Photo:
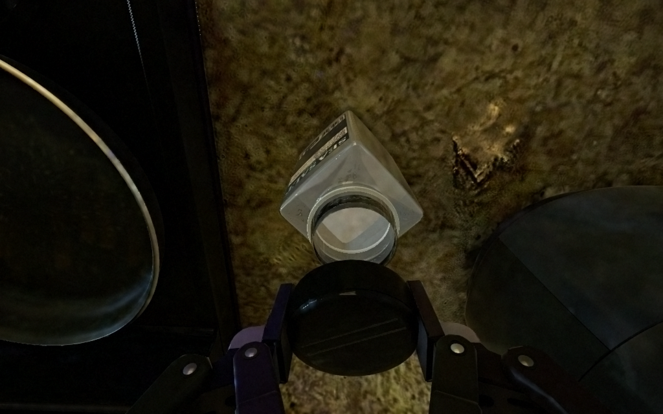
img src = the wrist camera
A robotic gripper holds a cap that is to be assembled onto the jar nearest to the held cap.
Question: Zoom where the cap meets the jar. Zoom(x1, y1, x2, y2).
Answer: zoom(250, 140, 470, 360)
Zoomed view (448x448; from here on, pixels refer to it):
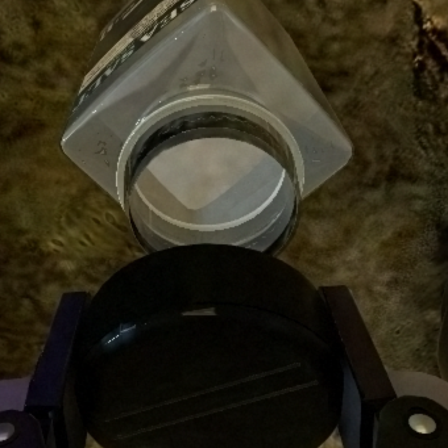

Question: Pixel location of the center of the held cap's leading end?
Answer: (206, 332)

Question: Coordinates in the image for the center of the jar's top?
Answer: (212, 212)

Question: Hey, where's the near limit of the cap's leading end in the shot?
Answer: (197, 241)

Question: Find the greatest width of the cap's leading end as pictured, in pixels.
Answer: 242 px

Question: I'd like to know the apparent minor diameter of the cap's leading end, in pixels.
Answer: 162 px

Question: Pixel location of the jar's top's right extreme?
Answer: (303, 205)

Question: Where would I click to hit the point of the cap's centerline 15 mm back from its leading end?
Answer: (208, 390)

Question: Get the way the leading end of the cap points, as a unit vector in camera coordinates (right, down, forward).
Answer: [0.02, -0.53, 0.85]

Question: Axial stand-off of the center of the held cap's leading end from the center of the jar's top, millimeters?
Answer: 35.4 mm

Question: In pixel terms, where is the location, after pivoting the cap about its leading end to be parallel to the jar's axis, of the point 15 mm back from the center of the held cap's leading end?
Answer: (209, 386)

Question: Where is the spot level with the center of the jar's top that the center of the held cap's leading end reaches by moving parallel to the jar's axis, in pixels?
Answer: (200, 238)

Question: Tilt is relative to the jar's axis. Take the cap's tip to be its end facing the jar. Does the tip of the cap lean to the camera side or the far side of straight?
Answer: It leans to the camera side, by 5.5°.

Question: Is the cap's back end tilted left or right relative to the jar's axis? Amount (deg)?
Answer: left, 0.9°

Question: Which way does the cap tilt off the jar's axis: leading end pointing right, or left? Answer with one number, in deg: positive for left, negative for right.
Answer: -0.9

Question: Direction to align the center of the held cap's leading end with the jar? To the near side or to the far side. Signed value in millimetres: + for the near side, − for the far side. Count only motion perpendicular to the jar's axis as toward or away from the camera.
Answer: 8.6
